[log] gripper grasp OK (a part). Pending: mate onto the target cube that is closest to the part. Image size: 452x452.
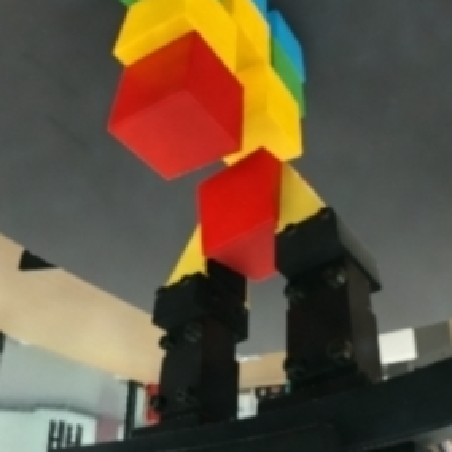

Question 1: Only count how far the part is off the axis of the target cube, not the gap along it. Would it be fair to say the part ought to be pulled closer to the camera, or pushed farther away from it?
pushed
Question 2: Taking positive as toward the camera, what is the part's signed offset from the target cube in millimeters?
+4.3 mm
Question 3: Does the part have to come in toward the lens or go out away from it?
out
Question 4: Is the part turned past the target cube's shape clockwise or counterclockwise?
counterclockwise
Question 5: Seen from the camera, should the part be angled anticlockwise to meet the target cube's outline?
No
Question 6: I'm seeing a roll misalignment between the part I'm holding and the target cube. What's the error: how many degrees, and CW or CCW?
8° CCW
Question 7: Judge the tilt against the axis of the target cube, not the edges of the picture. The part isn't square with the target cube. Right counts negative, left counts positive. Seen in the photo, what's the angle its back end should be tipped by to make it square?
7°
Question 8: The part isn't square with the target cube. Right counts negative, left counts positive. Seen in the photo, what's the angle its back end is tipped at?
-7°
